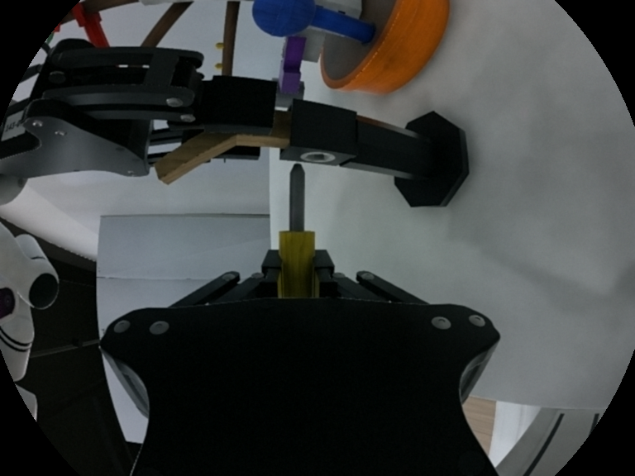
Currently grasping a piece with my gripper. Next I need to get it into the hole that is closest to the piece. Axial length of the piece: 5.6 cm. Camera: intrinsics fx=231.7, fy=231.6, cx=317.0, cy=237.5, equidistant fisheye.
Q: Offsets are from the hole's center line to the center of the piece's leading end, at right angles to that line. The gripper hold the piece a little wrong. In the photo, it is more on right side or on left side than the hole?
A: Left side

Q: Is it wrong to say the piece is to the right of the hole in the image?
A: Yes

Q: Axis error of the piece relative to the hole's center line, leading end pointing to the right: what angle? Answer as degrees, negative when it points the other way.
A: -1

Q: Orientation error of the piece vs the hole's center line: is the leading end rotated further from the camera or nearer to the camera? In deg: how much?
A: 1 degree nearer
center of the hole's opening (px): (317, 157)
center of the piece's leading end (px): (297, 163)
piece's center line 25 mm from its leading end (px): (296, 223)
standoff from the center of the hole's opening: 2 mm
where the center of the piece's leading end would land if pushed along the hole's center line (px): (297, 158)
